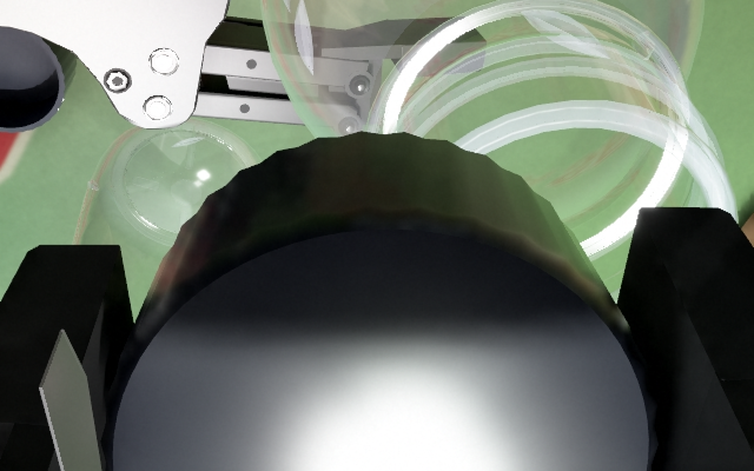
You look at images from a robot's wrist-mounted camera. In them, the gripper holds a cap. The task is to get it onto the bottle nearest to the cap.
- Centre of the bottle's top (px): [563, 264]
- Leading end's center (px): [374, 348]
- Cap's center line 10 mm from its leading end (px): [379, 412]
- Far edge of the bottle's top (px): [576, 385]
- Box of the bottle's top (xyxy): [388, 108, 741, 387]
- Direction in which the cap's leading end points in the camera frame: [-0.04, -0.39, 0.92]
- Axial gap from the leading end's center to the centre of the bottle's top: 8 mm
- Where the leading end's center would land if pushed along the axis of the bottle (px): [371, 292]
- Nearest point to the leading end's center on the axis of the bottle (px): [581, 318]

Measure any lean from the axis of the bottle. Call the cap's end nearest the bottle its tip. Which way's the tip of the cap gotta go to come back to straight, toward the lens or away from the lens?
Toward

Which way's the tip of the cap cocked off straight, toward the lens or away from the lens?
Away

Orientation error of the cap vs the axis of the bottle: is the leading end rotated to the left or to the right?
Left

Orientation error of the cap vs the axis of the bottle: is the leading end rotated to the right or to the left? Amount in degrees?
2° left
